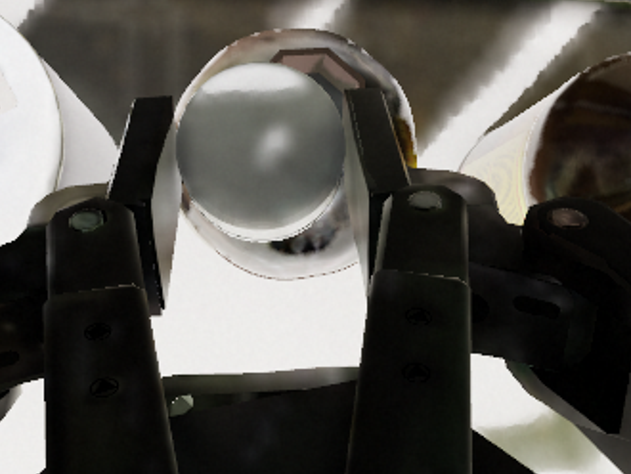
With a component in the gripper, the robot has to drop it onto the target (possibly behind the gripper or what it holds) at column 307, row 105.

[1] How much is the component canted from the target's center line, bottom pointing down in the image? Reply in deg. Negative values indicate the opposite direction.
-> +1
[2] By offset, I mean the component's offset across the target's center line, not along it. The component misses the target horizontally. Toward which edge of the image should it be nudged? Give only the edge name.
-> right
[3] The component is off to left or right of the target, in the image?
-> Left
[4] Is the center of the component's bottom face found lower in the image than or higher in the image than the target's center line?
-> Lower
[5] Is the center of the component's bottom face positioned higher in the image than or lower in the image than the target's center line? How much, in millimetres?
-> 12 mm lower
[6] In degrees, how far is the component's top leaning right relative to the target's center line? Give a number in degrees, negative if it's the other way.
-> -1
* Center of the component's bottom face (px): (262, 161)
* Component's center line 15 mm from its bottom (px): (262, 149)
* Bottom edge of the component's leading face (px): (262, 242)
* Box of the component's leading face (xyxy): [183, 83, 342, 241]
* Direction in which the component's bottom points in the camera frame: [-0.04, 0.16, 0.99]
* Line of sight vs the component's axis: 8°
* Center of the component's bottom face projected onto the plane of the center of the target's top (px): (262, 166)
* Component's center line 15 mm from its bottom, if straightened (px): (264, 150)
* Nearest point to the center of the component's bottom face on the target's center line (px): (310, 98)
